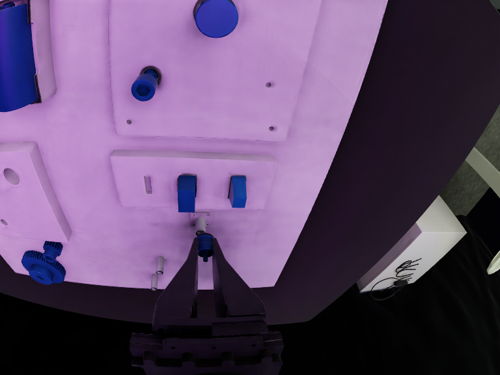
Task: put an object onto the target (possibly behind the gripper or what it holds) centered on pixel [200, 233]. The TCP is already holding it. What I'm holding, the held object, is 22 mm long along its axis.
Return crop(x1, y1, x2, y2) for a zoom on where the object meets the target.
crop(160, 190, 260, 290)
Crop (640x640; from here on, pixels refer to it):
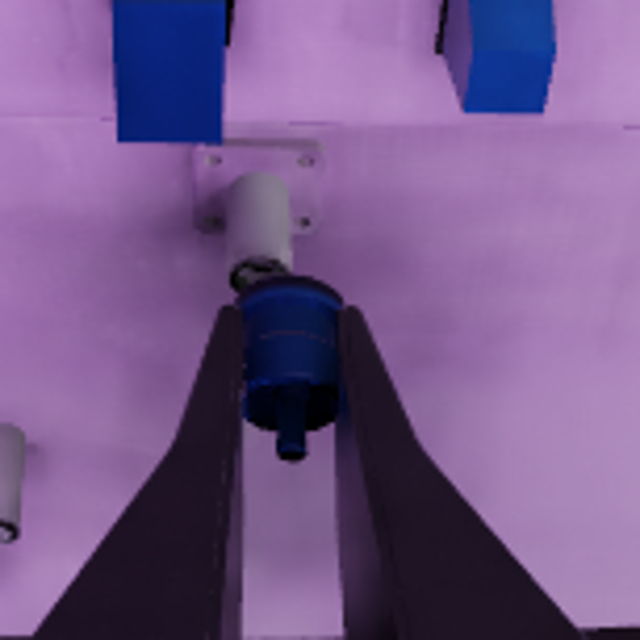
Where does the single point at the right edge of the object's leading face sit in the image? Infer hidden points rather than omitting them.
(345, 306)
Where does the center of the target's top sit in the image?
(259, 280)
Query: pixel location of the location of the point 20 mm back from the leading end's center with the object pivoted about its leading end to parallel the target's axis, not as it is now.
(294, 442)
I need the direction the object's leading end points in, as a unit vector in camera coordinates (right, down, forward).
[-0.13, -0.66, 0.74]
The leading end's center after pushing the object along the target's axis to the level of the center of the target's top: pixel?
(286, 255)
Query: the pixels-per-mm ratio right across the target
7.7
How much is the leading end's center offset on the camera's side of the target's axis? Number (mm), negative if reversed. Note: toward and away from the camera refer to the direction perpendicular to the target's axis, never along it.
5.1
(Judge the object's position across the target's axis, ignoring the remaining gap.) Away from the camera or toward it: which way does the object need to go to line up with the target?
away
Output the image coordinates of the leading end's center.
(288, 307)
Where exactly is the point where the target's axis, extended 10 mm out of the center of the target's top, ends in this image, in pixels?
(261, 342)
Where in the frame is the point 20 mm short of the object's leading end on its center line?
(291, 442)
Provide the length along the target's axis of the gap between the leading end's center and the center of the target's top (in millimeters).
8.4 mm
